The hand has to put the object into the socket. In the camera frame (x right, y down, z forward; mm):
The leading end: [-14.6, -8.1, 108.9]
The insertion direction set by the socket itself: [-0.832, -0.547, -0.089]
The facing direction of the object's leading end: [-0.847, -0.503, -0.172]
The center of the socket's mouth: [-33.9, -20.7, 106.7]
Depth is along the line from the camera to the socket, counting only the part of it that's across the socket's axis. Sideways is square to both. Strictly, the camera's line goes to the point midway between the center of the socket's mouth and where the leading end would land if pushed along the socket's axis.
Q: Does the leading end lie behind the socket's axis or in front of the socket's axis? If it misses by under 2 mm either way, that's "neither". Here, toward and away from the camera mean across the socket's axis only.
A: neither
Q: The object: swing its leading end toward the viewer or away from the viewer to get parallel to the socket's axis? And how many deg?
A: 5° away
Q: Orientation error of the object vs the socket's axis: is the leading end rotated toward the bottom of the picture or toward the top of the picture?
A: Down
